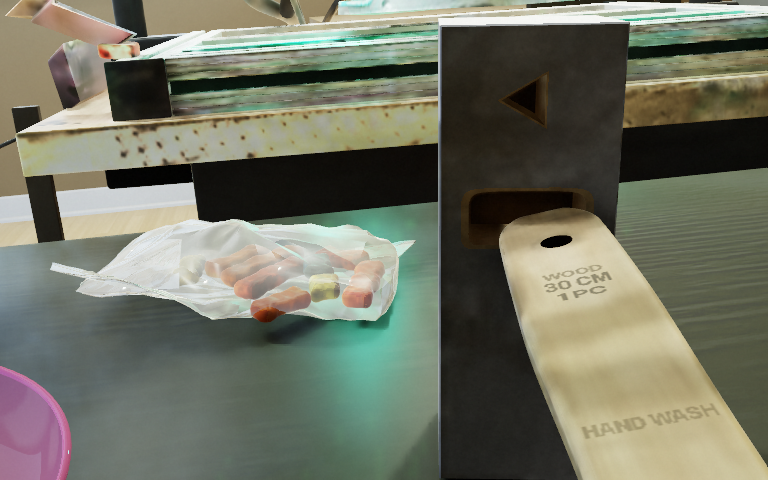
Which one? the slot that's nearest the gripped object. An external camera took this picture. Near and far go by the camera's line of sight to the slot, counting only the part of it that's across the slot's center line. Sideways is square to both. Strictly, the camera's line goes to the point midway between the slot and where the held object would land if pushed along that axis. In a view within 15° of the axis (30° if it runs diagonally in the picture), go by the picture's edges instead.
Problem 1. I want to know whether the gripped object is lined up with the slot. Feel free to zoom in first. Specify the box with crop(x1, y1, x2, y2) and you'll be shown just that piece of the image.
crop(410, 130, 640, 360)
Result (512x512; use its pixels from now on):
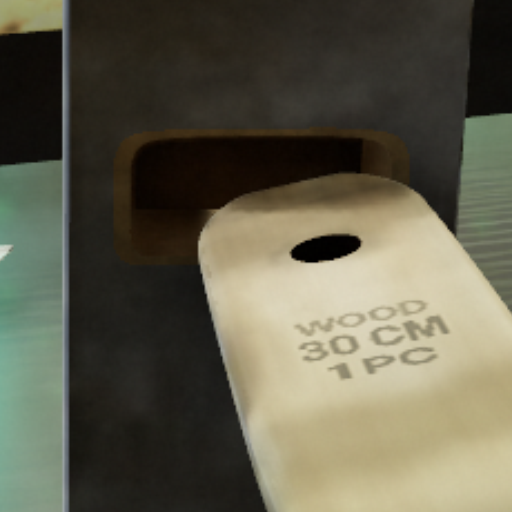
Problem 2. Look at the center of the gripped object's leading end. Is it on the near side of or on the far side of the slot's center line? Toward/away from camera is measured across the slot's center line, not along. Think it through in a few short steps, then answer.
Leading end at (296, 214), slot at (259, 197)
Gap along the axis ≈ 5.1 mm
Pushed straight in, it lands at (289, 200)
Its miss has a component of 14.8 px to the far side
Scale that way ≈ 9.12 px/mm
Offset = 14.8 / 9.12 = 1.6 mm
So: far side
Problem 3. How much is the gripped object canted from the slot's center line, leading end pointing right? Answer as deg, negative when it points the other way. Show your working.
Leading end at (296, 214)
50 mm back along its center line: (394, 400)
If it were straight, that would be at (383, 404)
The difference has a component of 11.2 px right
At about 13.5 px/mm, that's 11.2 / 13.5 = 0.8 mm
Its rear end leans asin(0.8 / 50) = 1° that way, so its leading end points left
So: -1
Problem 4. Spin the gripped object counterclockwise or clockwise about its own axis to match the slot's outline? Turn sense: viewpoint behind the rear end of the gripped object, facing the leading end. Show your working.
Across its leading end, its midline runs from (241, 226) to (350, 202)
Matched to the slot, that would run from (240, 214) to (351, 214)
So it's rolled about 13° counterclockwise
So: clockwise
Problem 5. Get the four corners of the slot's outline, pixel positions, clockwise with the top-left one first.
(131, 137), (393, 135), (386, 256), (129, 256)
